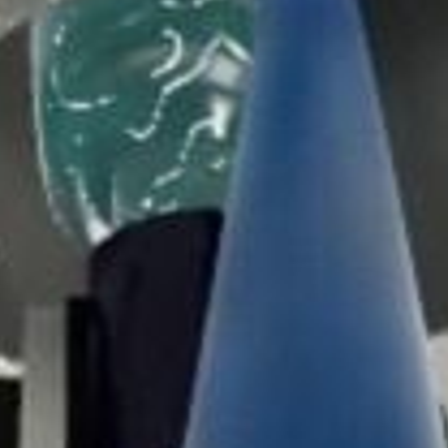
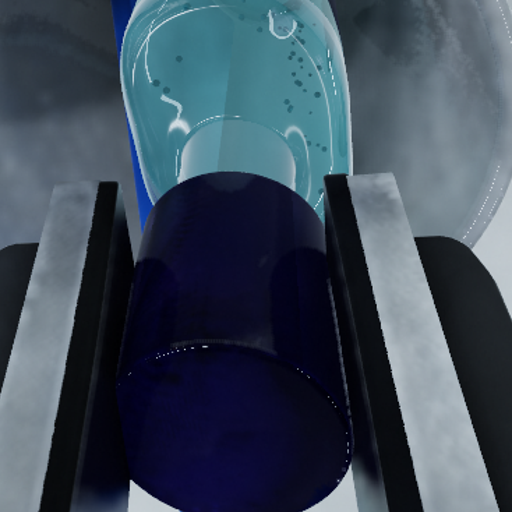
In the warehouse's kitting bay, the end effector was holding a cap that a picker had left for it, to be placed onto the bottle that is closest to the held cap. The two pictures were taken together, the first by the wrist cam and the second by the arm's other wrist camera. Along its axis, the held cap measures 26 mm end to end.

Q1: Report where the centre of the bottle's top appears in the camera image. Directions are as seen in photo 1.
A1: [177, 180]
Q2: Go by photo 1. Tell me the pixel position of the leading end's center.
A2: [191, 263]
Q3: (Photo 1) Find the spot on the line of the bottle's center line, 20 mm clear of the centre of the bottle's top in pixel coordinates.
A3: [200, 332]
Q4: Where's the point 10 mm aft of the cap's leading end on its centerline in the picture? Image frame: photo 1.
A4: [199, 347]
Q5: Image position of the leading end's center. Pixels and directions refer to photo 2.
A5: [234, 246]
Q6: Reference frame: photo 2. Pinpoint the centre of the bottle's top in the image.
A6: [238, 167]
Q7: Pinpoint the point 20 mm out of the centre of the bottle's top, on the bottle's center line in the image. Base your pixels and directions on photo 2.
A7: [228, 281]
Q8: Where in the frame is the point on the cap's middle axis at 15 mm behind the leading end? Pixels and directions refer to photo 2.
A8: [229, 343]
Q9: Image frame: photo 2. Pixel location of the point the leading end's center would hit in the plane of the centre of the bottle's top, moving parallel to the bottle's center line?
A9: [240, 179]
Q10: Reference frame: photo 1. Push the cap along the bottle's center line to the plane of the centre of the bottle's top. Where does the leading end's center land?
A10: [177, 170]
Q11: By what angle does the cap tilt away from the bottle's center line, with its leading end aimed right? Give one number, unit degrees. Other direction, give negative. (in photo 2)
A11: -1
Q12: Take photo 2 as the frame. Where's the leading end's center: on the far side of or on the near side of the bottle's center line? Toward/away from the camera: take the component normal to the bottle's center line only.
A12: far side
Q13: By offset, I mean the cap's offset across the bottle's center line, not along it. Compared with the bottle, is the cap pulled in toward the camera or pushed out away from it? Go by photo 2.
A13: Pushed out
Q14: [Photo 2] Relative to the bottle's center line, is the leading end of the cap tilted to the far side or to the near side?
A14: far side
